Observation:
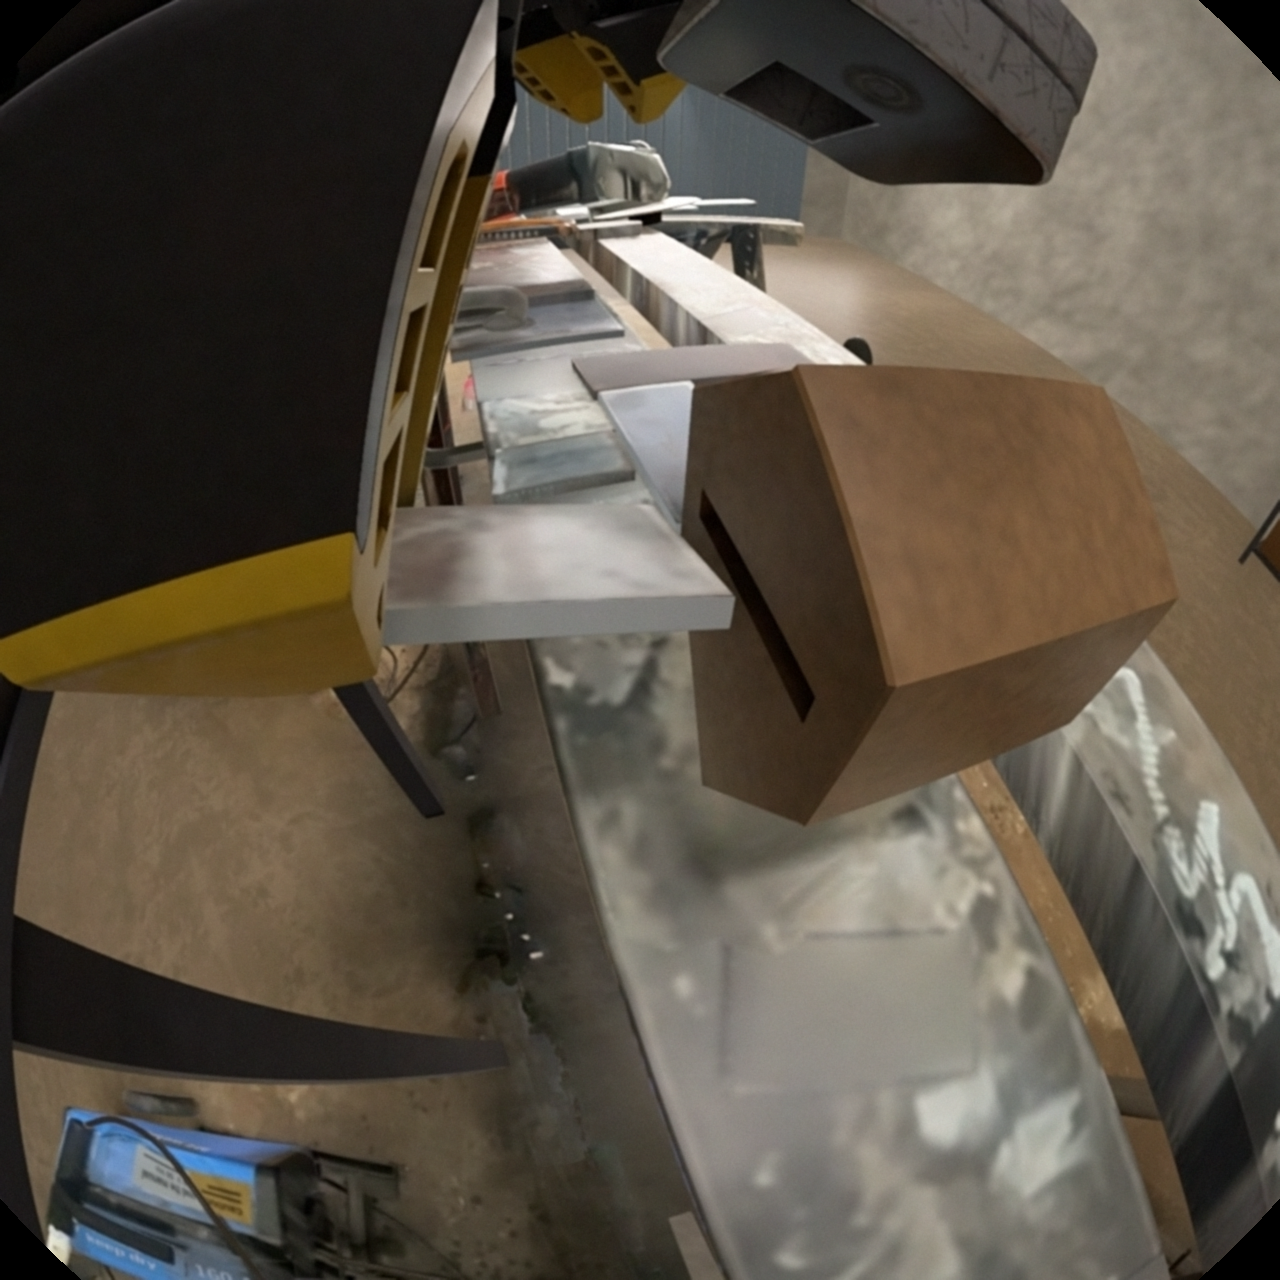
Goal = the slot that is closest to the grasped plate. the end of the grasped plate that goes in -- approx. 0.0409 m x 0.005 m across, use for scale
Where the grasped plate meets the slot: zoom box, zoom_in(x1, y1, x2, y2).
zoom_in(310, 260, 970, 920)
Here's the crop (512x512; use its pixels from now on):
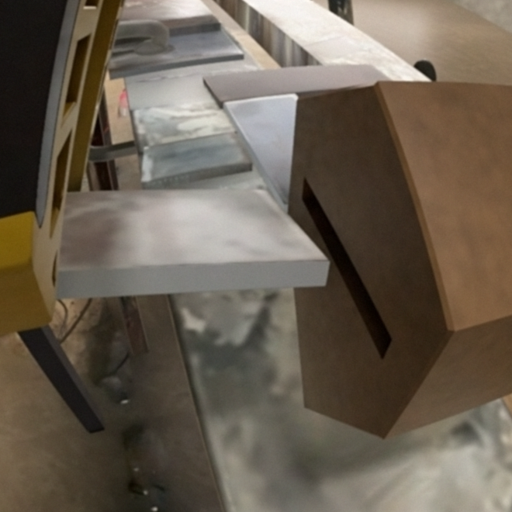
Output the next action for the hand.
Swing the grasped plate's back end 8° down in the image and 5° away from the camera, pivoting on its leading end. Roll it 20° clockwise, as seen from its back end. Move the grasped plate 0.66 cm down in the image and 1.16 cm toward the camera. Then guide it straight in.
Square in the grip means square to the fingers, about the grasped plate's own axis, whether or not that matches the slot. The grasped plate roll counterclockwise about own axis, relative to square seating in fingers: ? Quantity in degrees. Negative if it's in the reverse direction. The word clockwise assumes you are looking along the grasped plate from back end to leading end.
7
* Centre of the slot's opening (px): (339, 256)
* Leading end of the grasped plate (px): (292, 229)
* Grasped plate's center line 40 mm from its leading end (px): (92, 233)
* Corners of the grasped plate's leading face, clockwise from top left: (266, 189), (334, 260), (329, 286), (264, 209)
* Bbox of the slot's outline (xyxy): [301, 175, 392, 360]
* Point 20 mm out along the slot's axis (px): (233, 275)
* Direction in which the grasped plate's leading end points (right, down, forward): [0.96, -0.05, 0.27]
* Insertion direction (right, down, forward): [0.97, -0.18, 0.17]
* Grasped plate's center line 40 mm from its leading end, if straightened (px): (97, 264)
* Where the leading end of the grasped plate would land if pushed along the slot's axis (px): (314, 226)
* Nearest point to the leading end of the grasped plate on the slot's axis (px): (316, 260)
